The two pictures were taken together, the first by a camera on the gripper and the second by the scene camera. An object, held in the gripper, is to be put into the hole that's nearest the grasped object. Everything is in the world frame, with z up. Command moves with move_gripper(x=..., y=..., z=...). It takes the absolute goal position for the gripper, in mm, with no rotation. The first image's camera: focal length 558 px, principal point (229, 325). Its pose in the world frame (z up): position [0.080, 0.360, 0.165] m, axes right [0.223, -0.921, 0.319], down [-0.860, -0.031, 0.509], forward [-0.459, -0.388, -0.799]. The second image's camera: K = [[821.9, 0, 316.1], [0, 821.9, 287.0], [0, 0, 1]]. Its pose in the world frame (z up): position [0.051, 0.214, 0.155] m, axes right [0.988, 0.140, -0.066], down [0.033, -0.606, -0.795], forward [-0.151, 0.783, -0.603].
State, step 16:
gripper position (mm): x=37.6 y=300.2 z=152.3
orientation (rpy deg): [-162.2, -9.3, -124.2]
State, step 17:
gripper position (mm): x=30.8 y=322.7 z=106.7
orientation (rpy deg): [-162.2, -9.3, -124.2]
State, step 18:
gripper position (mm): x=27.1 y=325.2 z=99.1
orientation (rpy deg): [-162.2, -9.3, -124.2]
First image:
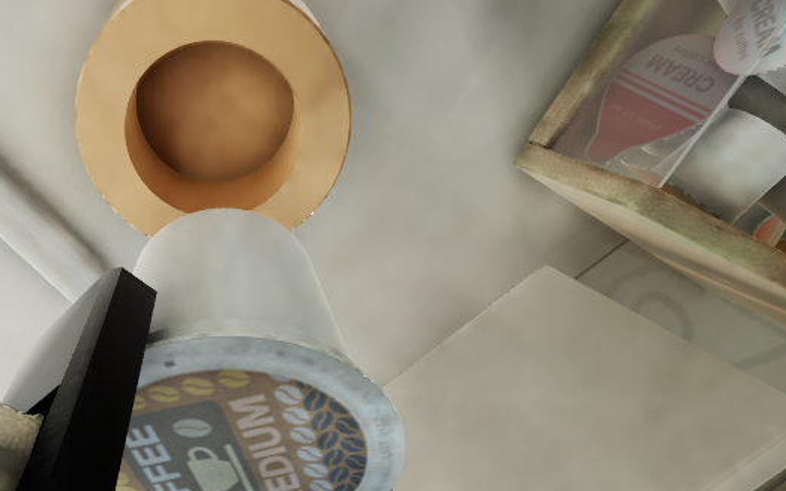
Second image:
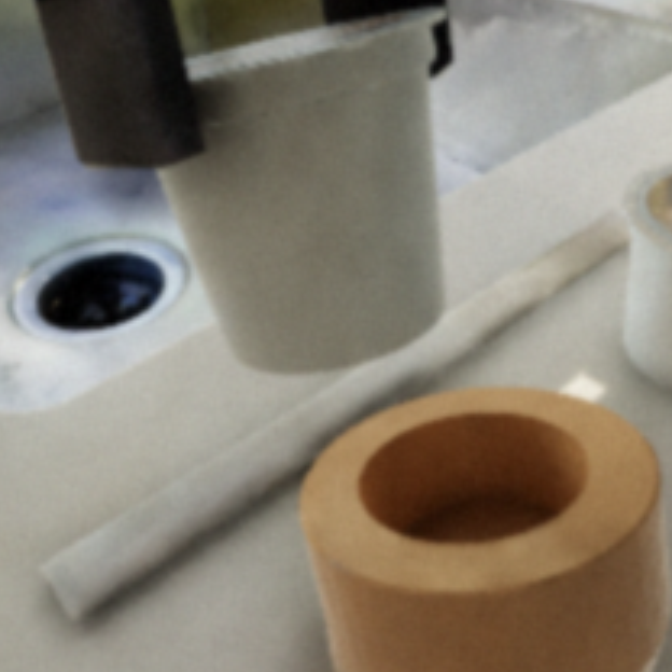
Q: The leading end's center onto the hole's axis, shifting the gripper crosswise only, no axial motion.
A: move_gripper(x=43.7, y=332.2, z=100.3)
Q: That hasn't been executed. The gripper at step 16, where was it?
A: x=37.6 y=300.2 z=152.3
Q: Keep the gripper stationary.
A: move_gripper(x=27.1, y=325.2, z=99.1)
